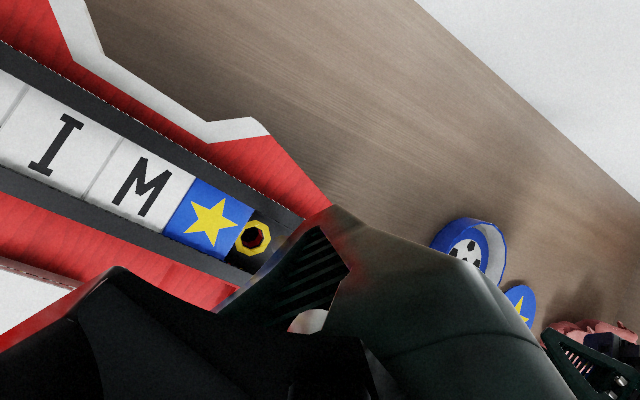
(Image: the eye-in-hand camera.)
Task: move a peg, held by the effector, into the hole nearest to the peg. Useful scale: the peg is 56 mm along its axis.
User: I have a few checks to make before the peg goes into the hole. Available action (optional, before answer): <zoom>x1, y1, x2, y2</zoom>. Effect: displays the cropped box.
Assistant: <zoom>210, 190, 320, 300</zoom>
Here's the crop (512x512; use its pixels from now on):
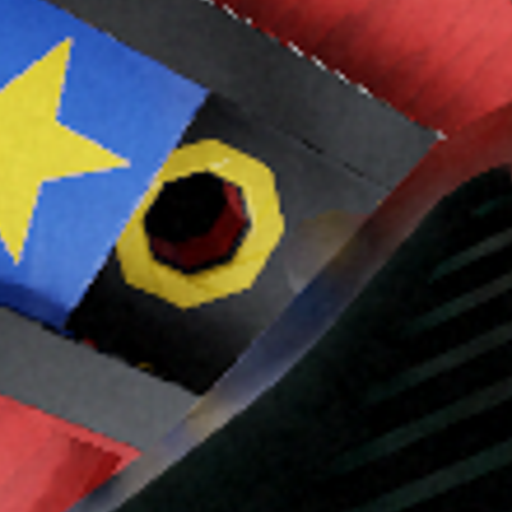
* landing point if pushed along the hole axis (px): (284, 221)
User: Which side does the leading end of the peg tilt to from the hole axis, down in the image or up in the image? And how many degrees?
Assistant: Unclear from this view: somewhere between 17° up and 19° down. I'd look again from closer, or from another side.
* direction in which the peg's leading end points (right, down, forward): [-0.47, 0.07, 0.88]
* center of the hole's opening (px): (199, 224)
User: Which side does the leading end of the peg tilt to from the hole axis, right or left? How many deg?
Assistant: Can't tell exactly from this view: probably between 9° left and 27° right. A closer look or another angle would help.
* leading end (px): (316, 255)
